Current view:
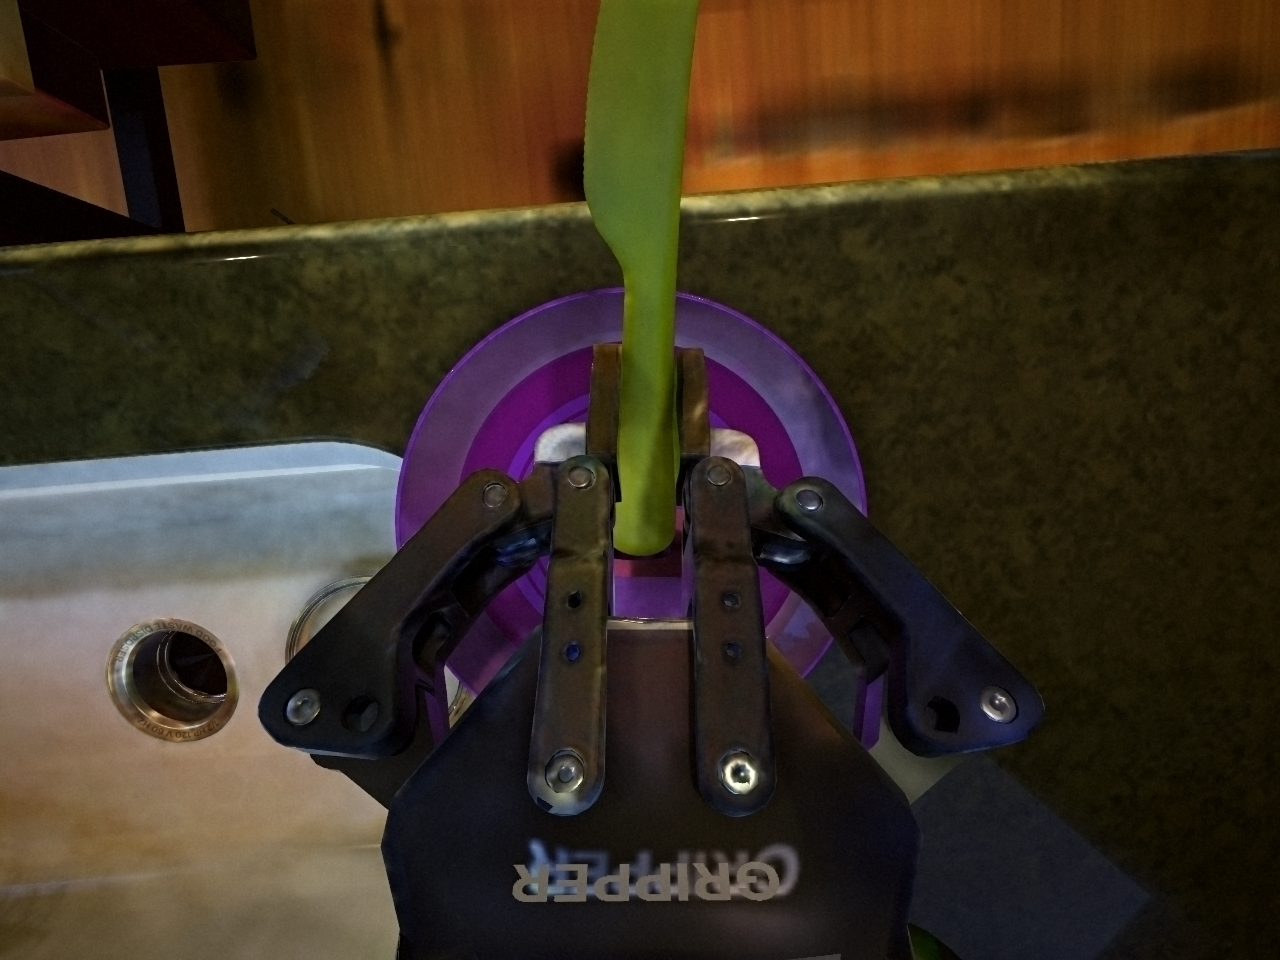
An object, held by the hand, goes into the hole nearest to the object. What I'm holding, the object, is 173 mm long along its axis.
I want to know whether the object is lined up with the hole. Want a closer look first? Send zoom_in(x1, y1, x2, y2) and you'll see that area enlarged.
zoom_in(520, 270, 850, 600)
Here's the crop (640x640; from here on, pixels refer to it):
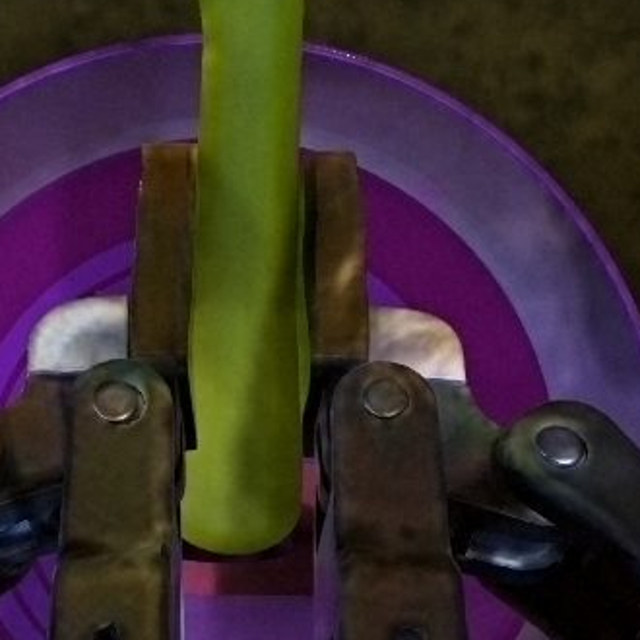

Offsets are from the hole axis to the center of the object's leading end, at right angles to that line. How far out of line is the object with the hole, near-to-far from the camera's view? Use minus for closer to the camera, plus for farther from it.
-2.8 mm

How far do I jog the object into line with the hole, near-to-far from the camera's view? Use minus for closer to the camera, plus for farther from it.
+2.8 mm

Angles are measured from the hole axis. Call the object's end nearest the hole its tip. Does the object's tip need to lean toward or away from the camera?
It needs to lean away from the camera.

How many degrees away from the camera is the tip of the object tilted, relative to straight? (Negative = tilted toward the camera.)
-7°
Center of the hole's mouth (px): [220, 538]
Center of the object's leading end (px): [231, 550]
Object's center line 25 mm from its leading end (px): [236, 432]
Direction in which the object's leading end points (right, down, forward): [-0.04, 0.84, 0.55]

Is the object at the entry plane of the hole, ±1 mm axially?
Yes
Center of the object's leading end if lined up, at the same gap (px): [220, 538]
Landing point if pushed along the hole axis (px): [231, 550]
